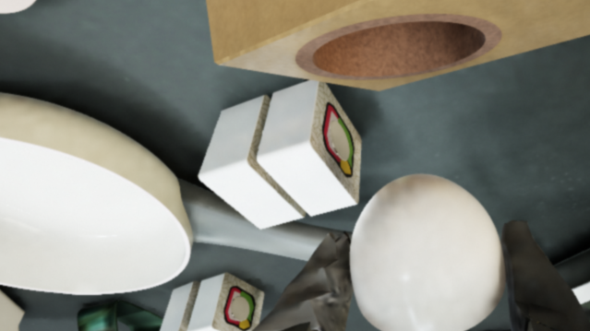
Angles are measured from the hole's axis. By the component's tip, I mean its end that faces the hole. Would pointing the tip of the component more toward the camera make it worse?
Yes
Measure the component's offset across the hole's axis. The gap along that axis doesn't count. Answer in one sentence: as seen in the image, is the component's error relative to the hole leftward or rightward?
Its error is leftward.
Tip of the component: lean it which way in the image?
Right
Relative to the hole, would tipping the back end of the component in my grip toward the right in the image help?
No
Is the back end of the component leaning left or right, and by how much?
Right, 3°
